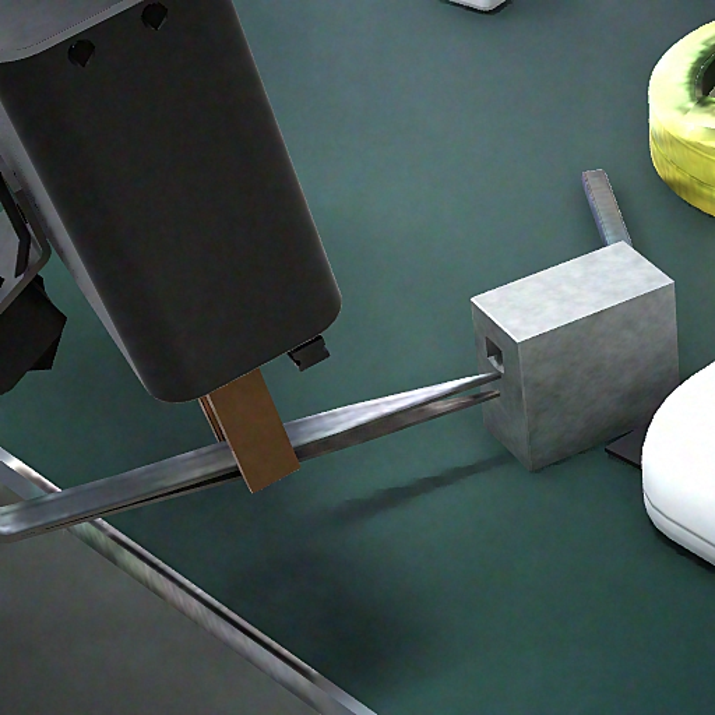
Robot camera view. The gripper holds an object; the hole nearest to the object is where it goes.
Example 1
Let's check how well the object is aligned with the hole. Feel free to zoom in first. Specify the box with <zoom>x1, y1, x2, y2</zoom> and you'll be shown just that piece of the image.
<zoom>390, 310, 560, 480</zoom>
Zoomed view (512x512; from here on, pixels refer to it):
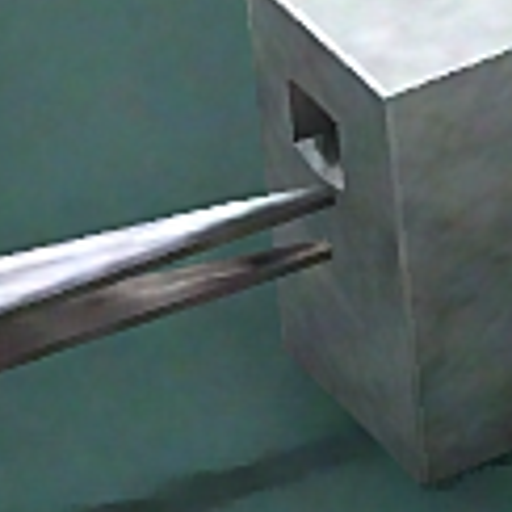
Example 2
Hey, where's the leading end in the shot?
(330, 221)
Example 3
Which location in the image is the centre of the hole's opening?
(315, 136)
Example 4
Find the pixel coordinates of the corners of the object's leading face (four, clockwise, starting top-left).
(325, 182), (335, 195), (334, 260), (325, 247)
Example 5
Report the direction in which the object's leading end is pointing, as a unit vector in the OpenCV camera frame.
[0.92, -0.26, 0.28]
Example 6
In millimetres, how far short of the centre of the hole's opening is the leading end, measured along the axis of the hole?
2 mm
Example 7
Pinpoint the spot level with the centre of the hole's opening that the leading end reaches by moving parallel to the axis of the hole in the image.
(354, 211)
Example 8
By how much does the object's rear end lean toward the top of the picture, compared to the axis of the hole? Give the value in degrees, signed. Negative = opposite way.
5
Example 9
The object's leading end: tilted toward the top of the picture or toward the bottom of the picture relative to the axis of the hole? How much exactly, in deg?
down, 5°
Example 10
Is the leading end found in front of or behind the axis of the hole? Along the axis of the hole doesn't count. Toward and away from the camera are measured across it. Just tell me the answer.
in front
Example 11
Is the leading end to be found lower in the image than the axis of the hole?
yes
